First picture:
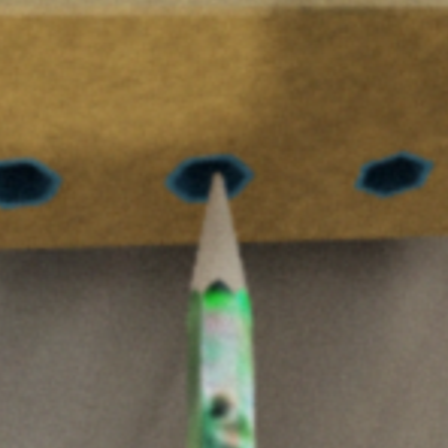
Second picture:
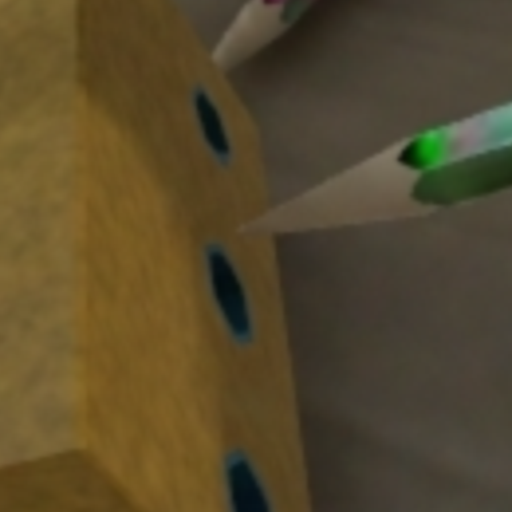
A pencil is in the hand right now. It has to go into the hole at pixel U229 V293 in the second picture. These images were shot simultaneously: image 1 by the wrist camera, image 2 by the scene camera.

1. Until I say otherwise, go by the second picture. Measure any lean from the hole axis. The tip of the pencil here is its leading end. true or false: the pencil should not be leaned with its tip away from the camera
true
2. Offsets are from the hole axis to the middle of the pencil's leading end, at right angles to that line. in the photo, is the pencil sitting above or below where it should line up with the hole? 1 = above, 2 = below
1
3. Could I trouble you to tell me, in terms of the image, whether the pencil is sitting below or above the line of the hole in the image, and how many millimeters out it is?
Above, 5.5 mm
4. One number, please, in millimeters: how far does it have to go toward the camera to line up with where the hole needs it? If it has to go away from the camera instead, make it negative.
-7.5 mm
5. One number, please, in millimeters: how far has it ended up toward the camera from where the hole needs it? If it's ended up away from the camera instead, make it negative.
+7.5 mm
